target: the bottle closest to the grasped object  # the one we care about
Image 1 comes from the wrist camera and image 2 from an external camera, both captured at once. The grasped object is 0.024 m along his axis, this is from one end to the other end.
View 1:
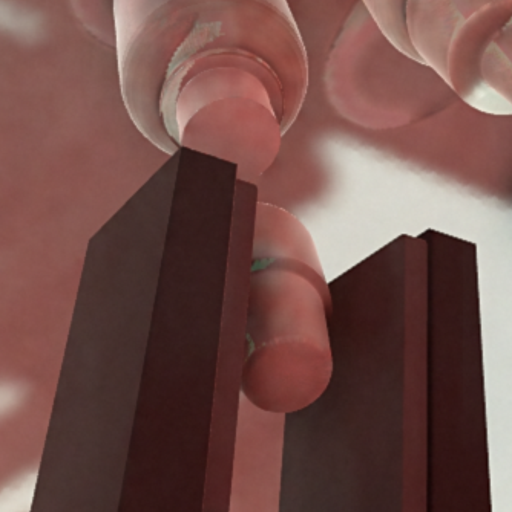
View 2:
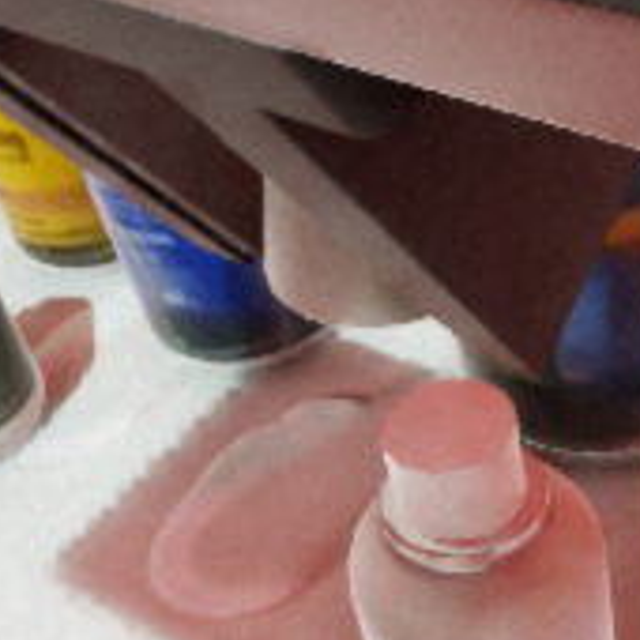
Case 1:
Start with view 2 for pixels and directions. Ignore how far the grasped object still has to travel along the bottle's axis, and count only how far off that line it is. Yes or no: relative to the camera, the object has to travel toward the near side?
No

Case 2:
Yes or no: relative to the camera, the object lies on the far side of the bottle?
No
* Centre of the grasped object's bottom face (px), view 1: x=240, y=269
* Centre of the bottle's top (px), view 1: x=231, y=142
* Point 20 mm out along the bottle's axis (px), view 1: x=248, y=216
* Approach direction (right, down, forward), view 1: [-0.14, -0.45, 0.88]
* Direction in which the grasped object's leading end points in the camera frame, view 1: [-0.24, -0.37, 0.90]
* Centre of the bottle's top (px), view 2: x=447, y=423
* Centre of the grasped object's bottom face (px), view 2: x=379, y=266
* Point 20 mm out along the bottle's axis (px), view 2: x=414, y=267
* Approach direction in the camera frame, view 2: [0.15, 0.65, 0.75]
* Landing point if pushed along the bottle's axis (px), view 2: x=424, y=459
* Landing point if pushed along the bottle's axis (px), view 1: x=220, y=174

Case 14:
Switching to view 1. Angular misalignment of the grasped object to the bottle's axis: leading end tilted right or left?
Left

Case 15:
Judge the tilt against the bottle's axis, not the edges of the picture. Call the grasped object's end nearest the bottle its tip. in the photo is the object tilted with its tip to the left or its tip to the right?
left
